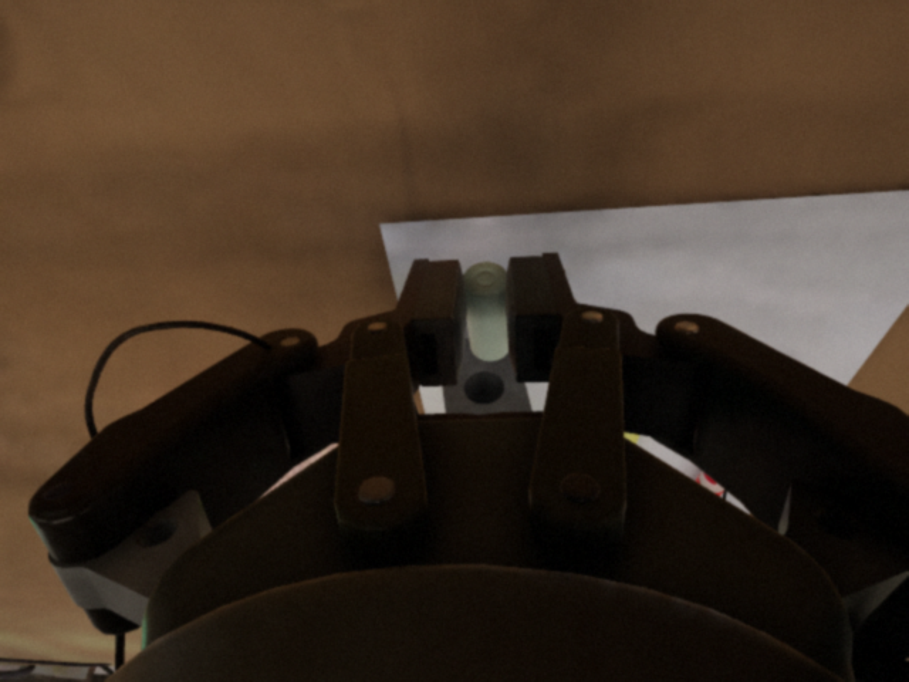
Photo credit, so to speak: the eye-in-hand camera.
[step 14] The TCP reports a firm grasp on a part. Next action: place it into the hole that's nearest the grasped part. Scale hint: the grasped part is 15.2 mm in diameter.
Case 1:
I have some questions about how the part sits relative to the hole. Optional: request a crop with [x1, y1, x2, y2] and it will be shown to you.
[420, 200, 660, 440]
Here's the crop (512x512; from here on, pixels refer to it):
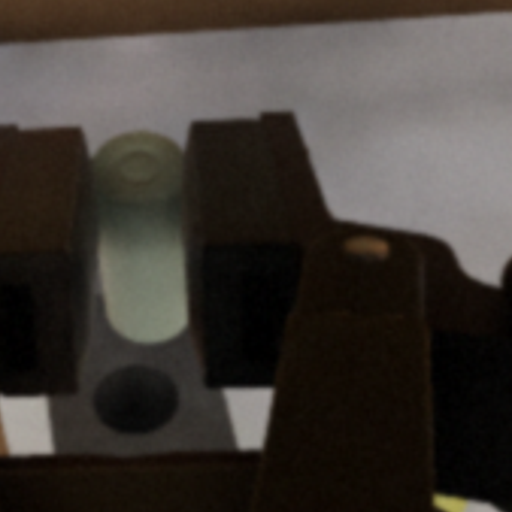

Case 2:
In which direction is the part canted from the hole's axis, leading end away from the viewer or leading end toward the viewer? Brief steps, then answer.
If it were straight, the part would be seen about 41° from end-on
It's seen about 33° from end-on
Its back end leans 41 - 33 = 8° toward the viewer, so its leading end points away from the viewer
Answer: Away

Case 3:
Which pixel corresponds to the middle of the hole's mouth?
(136, 398)

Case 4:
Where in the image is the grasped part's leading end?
(149, 307)

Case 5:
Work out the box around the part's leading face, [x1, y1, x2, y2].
[106, 272, 192, 344]

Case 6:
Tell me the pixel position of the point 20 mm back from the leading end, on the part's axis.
(144, 240)

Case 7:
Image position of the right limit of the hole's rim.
(179, 396)

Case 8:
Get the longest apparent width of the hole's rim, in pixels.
86

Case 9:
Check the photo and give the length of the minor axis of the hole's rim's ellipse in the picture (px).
69

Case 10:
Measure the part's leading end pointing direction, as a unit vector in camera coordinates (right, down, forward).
[0.10, 0.55, 0.83]

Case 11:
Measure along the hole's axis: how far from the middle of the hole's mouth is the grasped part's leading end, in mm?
26.3 mm

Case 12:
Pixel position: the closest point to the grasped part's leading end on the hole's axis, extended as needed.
(128, 310)

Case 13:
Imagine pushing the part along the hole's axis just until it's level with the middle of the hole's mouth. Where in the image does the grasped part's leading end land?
(155, 396)
